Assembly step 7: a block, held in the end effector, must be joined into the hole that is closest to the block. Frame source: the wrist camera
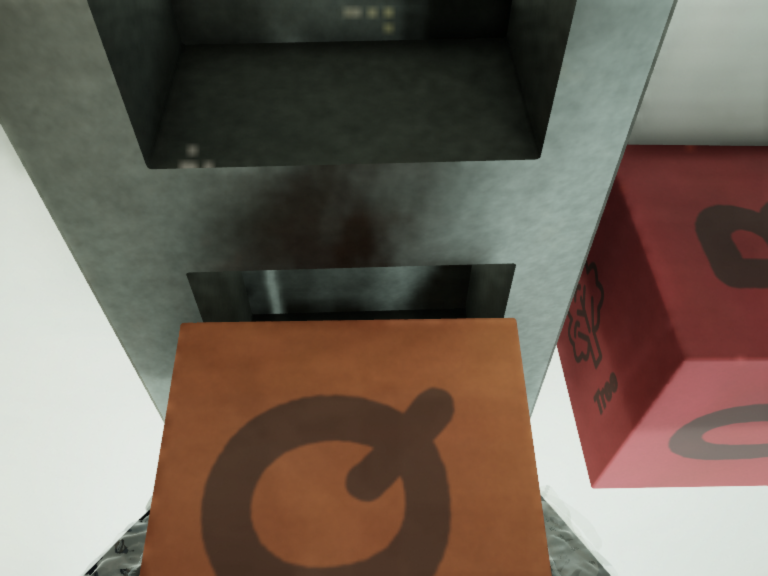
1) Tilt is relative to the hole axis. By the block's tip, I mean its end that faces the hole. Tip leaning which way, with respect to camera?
Toward the camera.
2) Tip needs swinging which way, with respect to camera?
Away from the camera.
